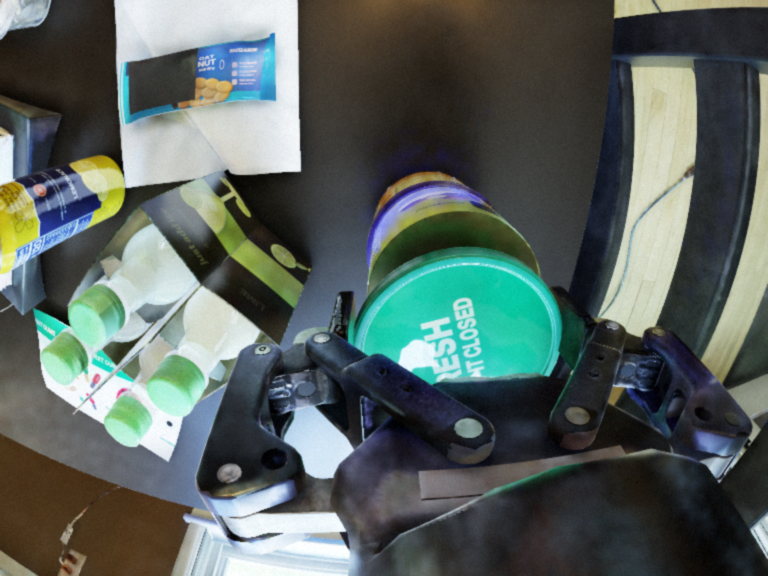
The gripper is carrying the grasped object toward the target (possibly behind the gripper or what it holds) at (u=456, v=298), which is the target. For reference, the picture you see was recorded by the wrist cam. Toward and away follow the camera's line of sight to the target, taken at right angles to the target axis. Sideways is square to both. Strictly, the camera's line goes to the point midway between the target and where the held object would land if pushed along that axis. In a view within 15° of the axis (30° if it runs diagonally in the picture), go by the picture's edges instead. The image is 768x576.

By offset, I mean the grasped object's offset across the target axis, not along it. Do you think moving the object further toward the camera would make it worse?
No
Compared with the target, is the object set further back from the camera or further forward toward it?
Further back
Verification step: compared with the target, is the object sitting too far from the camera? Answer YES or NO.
YES
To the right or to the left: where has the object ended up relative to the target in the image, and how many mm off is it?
To the left, 5.6 mm
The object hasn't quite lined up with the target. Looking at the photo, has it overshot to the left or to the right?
It has overshot to the left.
